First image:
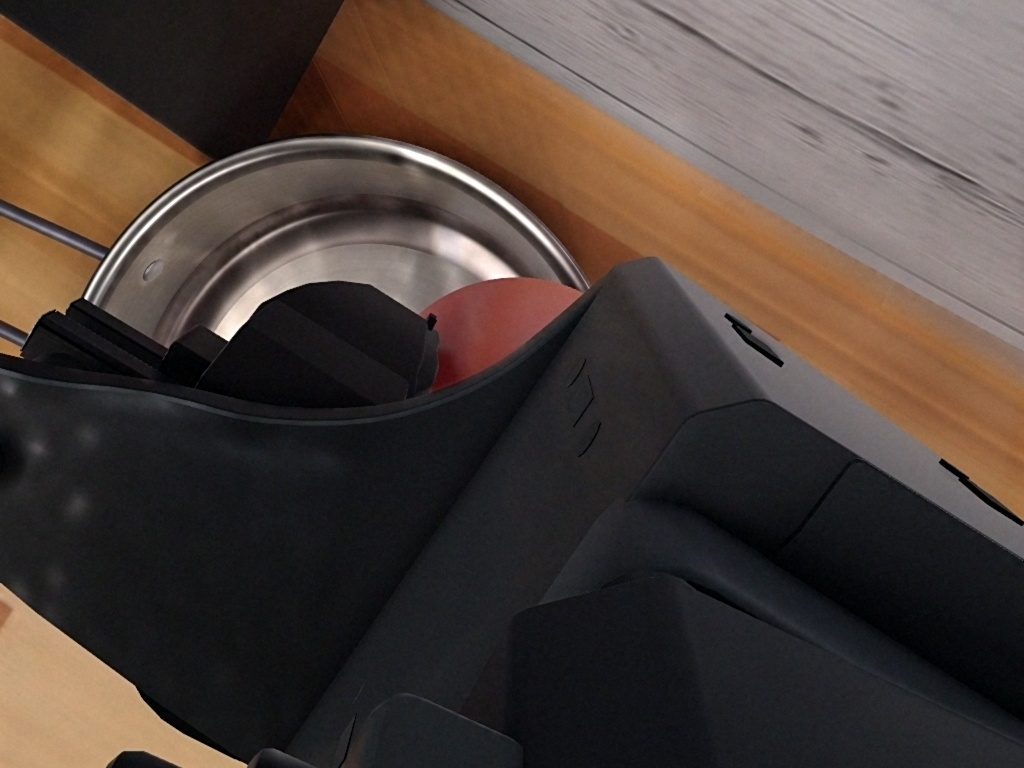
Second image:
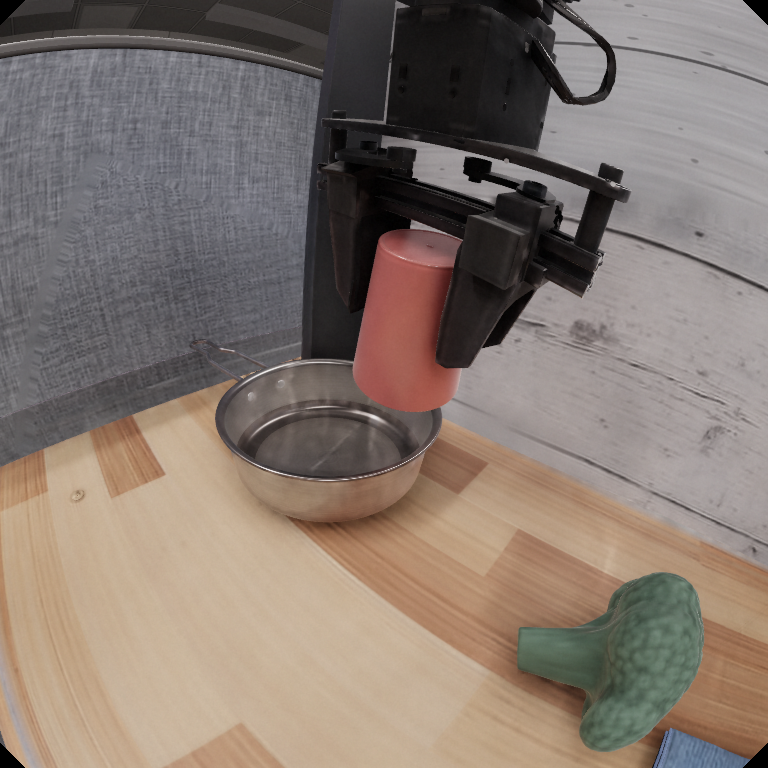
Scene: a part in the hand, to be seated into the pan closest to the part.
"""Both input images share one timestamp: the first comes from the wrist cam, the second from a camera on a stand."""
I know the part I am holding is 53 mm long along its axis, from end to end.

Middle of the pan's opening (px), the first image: [334, 424]
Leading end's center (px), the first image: [516, 419]
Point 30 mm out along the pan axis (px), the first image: [287, 424]
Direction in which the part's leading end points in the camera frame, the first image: [0.00, -0.23, 0.97]
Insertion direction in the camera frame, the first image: [0.07, 0.03, 1.00]
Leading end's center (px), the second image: [406, 373]
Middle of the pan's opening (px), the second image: [328, 405]
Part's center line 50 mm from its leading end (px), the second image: [428, 253]
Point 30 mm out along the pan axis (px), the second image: [329, 338]
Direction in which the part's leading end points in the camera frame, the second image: [-0.11, 0.73, 0.67]
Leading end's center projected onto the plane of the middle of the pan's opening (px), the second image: [401, 415]
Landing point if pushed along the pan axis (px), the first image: [524, 419]

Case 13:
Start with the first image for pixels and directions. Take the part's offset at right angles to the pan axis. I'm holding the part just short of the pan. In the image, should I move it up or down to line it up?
down

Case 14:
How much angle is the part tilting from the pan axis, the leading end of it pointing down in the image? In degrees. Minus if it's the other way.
-15

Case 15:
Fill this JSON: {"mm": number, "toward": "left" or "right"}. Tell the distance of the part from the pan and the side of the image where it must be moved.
{"mm": 31.3, "toward": "left"}

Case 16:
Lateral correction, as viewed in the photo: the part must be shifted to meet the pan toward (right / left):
Left

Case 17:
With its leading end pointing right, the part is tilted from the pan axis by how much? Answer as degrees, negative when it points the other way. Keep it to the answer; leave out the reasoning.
-4

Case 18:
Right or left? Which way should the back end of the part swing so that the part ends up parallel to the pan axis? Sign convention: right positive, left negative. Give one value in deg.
-4
